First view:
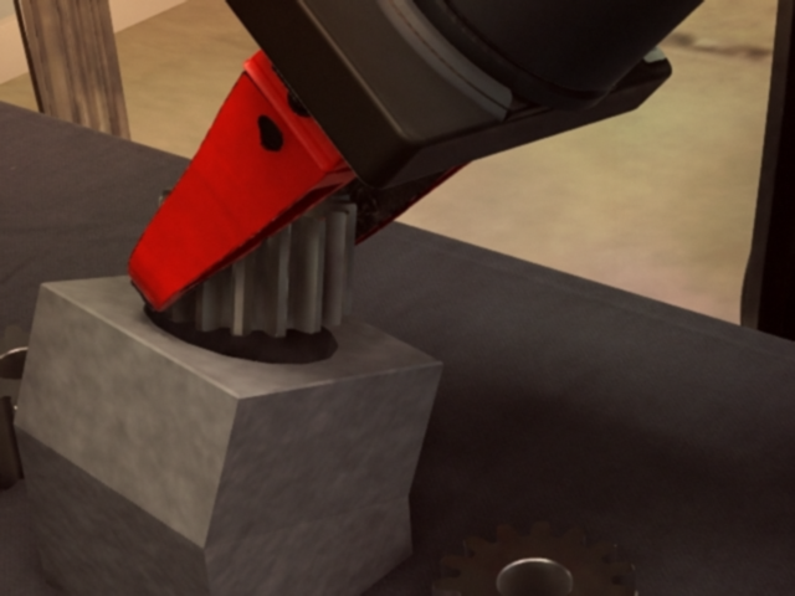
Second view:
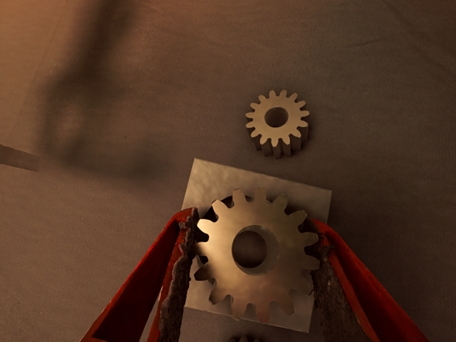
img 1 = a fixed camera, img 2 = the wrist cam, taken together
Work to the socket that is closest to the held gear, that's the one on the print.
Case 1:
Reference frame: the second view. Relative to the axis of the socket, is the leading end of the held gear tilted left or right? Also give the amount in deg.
right, 4 deg
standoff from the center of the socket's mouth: 4.2 mm
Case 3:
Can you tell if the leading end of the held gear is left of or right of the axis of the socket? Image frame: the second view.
right
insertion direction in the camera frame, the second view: [-0.08, 0.13, 0.99]
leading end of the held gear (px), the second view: (249, 249)
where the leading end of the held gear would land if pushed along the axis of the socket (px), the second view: (247, 247)
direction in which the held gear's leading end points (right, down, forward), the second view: [-0.01, 0.30, 0.96]
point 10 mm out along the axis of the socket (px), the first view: (251, 282)
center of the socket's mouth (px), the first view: (241, 325)
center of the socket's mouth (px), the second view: (244, 243)
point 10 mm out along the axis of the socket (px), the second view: (248, 247)
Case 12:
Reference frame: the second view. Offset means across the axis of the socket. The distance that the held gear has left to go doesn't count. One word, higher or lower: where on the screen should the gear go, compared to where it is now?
higher
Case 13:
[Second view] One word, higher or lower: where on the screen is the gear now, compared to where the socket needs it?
lower
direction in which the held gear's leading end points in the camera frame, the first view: [-0.06, 0.96, 0.28]
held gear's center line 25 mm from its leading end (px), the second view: (255, 249)
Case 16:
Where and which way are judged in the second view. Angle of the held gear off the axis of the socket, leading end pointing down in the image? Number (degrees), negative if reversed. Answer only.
10
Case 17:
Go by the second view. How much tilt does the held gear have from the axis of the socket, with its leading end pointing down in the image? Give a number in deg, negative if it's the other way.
10
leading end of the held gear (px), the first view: (254, 308)
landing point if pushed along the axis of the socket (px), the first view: (250, 326)
